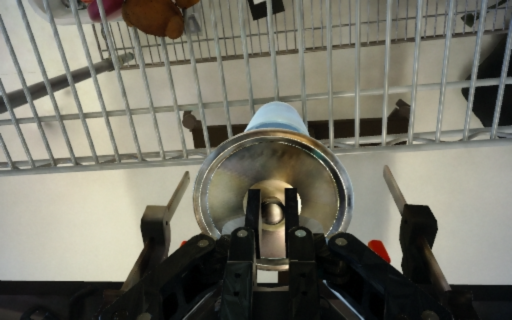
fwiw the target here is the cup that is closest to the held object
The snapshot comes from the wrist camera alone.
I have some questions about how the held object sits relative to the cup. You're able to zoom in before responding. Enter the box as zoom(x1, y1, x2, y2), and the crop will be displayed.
zoom(180, 110, 390, 320)
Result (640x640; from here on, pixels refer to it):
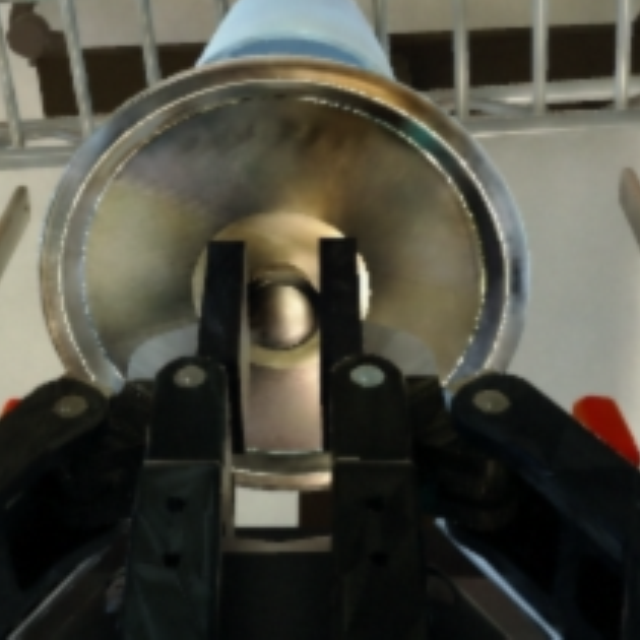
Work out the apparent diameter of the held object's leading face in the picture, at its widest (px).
418
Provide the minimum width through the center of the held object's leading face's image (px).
369
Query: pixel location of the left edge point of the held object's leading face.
x=73, y=265
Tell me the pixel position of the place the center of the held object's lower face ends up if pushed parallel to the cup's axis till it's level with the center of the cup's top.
x=282, y=264
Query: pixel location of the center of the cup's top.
x=289, y=149
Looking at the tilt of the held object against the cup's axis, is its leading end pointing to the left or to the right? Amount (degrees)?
1° left
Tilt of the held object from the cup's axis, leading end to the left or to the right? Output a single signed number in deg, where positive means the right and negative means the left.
-1
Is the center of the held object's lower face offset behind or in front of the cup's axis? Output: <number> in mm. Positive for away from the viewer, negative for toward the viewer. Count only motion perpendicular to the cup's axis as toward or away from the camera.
26.9
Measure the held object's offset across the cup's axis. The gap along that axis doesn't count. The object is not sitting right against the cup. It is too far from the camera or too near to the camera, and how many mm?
Too far from the camera, by 26.9 mm.
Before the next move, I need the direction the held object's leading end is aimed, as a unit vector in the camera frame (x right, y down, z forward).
[0.06, -0.35, 0.93]
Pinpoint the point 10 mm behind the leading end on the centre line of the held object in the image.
x=279, y=306
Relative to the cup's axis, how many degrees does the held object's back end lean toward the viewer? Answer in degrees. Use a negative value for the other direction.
4
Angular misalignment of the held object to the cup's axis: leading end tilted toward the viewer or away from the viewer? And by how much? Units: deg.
4° away
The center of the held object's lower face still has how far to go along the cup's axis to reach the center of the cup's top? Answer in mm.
7.1 mm
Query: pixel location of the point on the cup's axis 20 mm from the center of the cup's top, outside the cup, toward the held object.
x=285, y=194
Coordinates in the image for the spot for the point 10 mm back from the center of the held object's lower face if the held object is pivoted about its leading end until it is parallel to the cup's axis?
x=278, y=309
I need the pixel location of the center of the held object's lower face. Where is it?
x=280, y=282
